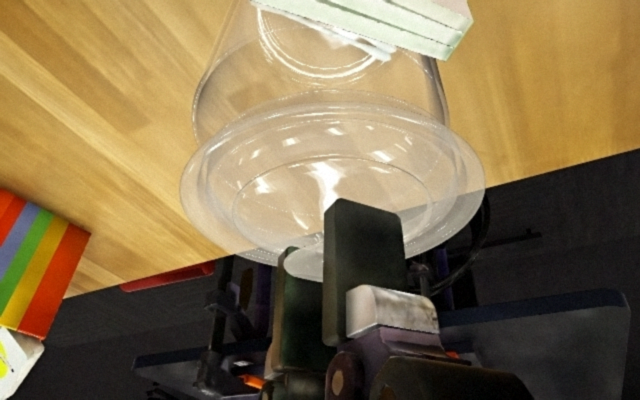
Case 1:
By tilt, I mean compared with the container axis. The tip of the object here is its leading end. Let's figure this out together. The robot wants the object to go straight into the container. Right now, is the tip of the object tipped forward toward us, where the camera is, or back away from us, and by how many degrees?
Forward toward us, 6 degrees.
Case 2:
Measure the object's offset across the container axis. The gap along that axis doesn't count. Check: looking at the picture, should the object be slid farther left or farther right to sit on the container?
Farther left
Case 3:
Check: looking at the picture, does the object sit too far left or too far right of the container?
Too far right
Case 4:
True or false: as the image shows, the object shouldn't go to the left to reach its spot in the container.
False
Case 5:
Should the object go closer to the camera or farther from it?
Closer
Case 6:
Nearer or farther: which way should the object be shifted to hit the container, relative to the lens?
Nearer
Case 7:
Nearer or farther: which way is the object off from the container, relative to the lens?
Farther
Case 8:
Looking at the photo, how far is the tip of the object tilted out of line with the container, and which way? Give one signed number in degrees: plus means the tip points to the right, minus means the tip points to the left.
-3°
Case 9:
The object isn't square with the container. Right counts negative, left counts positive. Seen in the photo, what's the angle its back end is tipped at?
-3°
